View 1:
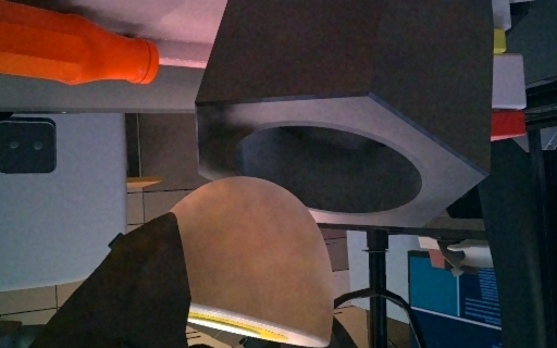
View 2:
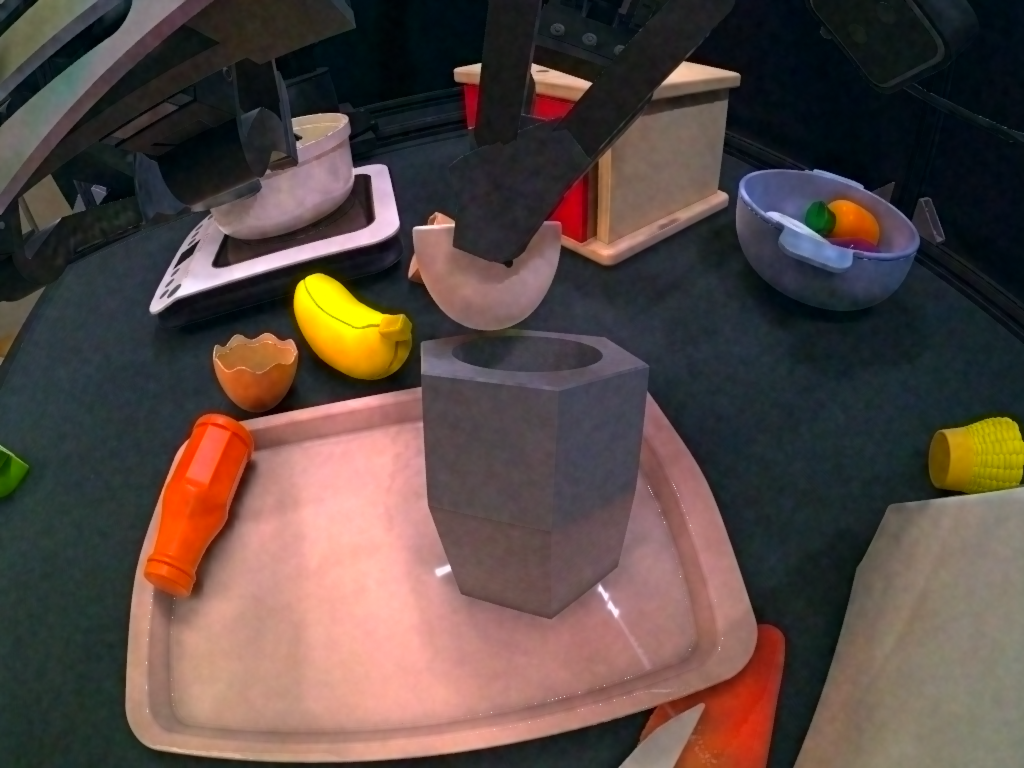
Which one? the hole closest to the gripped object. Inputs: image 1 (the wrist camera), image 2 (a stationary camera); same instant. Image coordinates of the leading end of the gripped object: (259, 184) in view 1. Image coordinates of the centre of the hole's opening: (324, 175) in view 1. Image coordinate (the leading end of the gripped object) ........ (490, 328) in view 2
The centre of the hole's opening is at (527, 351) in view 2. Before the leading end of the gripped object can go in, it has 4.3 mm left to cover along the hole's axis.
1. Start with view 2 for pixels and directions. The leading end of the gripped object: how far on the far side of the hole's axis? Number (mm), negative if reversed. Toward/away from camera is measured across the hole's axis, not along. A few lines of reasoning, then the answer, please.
View 2: leading end at (490, 328), hole at (527, 351)
View 1: leading end at (259, 184), hole at (324, 175)
Let g be the gap along the axis, d the offset away from view 2's camera, and s the offset to the right in view 2
s ≈ -9.9 mm
In view 2 it looks 6.0 mm out along the axis: 0.97 g + 0.23 d + 0.01 s = 6.0
In view 1 it looks -13.0 mm across the axis (right is positive): -0.68 d + 0.74 s = -13.0
Solving: g = 4.3 mm, d = 8.3 mm
Answer: 8.3
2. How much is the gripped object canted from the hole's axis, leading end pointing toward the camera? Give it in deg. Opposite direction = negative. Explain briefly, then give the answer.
Leading end at (490, 328)
10 mm back along its center line: (489, 292)
If it were straight, that would be at (490, 292)
The difference has a component of 0.1 px toward the camera
At about 0.47 px/mm, that's 0.1 / 0.47 = 0.2 mm
Its rear end leans asin(0.2 / 10) = 1° that way, so its leading end points away from the camera
Answer: -1
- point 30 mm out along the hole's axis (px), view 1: (298, 320)
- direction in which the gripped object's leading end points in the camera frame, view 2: [0.03, 0.95, 0.32]
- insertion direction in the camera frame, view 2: [-0.01, 0.96, 0.30]
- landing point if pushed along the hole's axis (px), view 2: (490, 343)
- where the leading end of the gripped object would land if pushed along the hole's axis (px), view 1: (264, 166)
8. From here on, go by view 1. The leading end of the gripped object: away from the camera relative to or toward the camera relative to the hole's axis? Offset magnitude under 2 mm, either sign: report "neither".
neither
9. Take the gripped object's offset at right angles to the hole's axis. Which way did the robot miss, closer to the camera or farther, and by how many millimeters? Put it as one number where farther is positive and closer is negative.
+1.4 mm
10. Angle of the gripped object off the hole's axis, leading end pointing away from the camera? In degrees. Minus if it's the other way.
-3
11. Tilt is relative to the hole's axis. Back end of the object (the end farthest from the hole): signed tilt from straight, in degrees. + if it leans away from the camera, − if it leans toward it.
3°
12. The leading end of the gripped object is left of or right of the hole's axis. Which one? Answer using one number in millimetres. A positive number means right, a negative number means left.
-12.9
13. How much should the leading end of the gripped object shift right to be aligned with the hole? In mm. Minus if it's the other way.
12.9
